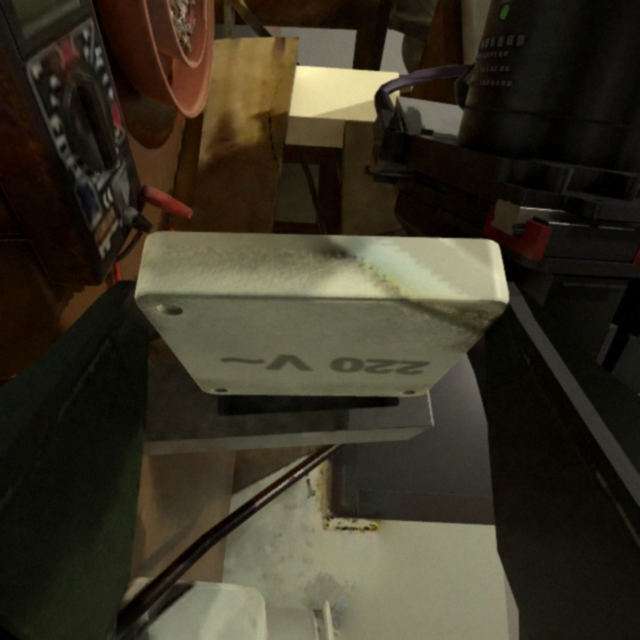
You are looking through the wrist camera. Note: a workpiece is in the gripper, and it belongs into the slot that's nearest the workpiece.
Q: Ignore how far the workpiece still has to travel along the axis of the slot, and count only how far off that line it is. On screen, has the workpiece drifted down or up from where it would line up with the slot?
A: Down
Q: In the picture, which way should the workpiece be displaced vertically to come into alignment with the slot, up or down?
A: Up
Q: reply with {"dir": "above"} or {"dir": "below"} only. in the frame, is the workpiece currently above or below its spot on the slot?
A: {"dir": "below"}
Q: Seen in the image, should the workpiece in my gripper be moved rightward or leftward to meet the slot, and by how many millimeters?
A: Leftward, 2.0 mm
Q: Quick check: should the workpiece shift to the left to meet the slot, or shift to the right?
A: It should shift to the left.
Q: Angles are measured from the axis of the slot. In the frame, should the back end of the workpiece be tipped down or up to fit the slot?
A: down
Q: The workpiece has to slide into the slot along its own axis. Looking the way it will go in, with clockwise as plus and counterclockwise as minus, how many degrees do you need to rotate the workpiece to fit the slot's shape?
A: -4°
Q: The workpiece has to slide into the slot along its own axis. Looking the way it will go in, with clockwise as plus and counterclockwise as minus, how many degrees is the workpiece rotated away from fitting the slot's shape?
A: +4°
